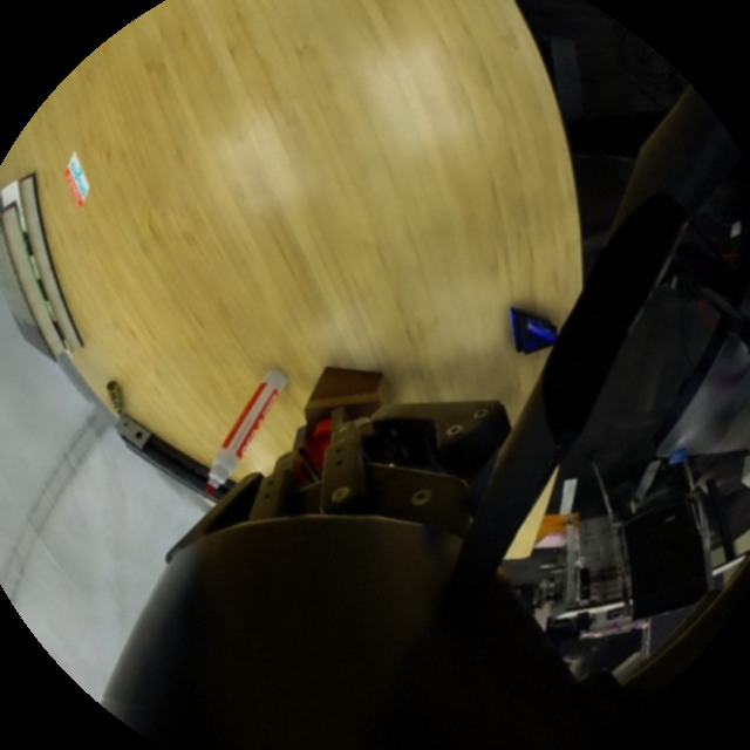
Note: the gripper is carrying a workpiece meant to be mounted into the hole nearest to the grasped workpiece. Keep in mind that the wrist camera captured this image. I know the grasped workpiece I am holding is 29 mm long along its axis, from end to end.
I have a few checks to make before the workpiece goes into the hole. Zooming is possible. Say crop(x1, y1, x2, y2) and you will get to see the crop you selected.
crop(270, 370, 390, 490)
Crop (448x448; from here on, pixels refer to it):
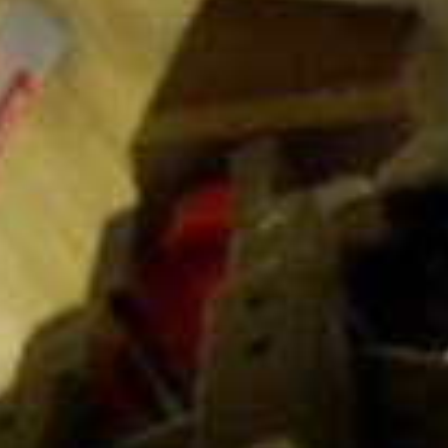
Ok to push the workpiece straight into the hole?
No. Tilt the workpiece's rear end 3 deg left, pivoting on its leading end. Then guide it straight in.
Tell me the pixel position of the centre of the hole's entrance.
x=223, y=222
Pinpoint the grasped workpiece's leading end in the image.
x=221, y=225
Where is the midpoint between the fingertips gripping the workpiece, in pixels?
x=217, y=232
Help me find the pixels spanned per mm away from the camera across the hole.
5.7
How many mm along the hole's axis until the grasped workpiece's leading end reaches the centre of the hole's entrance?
1 mm
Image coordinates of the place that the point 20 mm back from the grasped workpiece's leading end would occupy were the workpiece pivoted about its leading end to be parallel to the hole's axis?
x=213, y=274
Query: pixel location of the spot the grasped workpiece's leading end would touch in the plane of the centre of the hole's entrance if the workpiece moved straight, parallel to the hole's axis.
x=221, y=223
